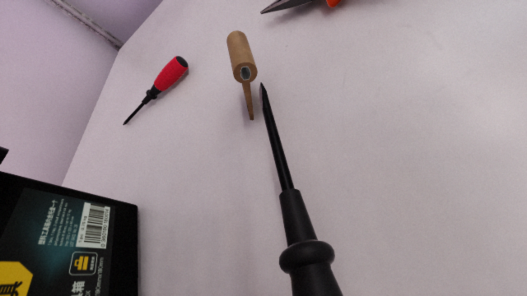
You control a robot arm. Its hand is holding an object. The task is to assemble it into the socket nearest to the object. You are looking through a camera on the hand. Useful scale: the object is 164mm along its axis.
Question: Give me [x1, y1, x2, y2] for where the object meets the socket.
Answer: [200, 0, 320, 120]
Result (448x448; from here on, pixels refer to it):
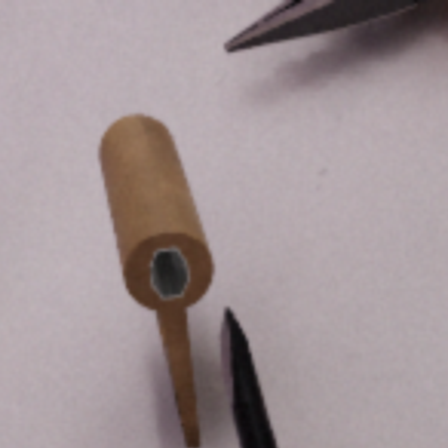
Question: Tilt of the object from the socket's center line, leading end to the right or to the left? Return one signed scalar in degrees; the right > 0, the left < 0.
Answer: 2
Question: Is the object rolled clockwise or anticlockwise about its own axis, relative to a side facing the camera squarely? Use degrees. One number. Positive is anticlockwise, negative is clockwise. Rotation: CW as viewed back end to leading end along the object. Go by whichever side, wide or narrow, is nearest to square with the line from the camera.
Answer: -24
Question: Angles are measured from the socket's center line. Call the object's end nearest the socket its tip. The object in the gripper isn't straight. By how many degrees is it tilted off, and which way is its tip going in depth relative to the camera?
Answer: 4°, tip away from the camera
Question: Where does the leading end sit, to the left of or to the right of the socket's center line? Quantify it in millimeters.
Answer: right, 6 mm
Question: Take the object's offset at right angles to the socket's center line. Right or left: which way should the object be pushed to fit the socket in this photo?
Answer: It should be pushed to the left.
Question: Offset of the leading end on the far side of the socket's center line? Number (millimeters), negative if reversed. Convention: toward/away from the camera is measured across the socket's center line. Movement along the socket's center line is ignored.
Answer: -8
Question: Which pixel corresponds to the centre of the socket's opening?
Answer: (169,274)
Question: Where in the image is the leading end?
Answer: (224,321)
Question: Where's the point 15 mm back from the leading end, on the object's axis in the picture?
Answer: (241,383)
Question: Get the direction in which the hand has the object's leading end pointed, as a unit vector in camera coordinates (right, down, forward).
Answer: [-0.16, -0.74, 0.65]
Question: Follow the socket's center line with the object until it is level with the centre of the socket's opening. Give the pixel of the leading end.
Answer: (193,223)
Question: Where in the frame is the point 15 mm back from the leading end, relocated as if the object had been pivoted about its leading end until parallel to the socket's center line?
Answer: (246,389)
